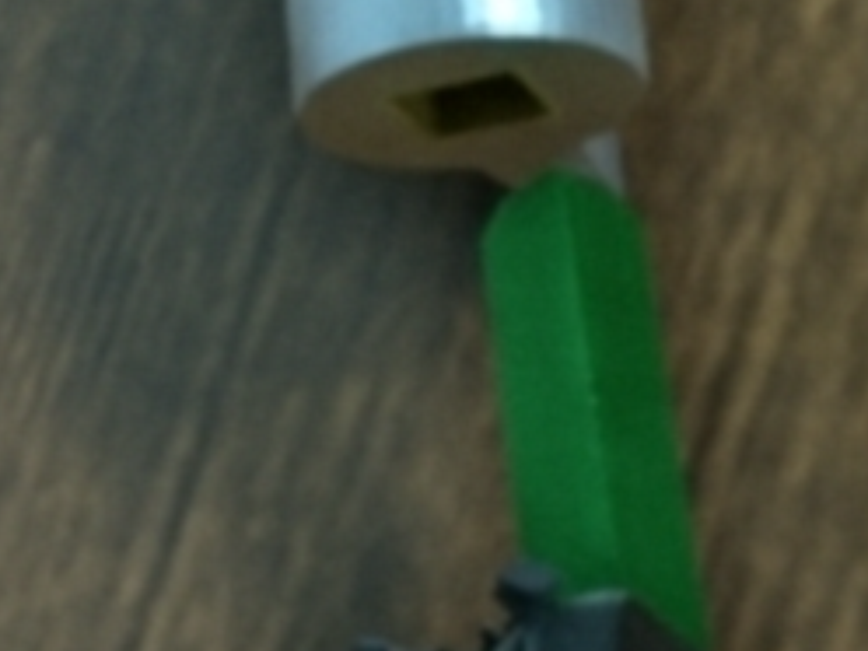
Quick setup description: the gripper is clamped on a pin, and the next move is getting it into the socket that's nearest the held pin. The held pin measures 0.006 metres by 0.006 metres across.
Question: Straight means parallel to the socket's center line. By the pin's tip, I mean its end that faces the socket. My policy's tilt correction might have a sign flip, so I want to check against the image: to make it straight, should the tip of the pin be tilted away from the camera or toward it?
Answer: The tip should be tilted toward the camera.

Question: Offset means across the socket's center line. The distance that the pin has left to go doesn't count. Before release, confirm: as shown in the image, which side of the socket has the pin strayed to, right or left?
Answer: Right

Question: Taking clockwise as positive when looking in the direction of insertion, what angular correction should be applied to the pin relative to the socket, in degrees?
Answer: 28°

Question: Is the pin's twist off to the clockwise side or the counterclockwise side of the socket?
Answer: counterclockwise

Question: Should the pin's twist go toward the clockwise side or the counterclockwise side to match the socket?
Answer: clockwise

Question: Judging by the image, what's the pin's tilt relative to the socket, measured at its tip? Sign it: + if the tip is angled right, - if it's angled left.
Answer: -2°

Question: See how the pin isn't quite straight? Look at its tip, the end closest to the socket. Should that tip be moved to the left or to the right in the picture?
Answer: Right

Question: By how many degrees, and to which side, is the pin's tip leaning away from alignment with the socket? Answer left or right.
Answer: 2 degrees, left
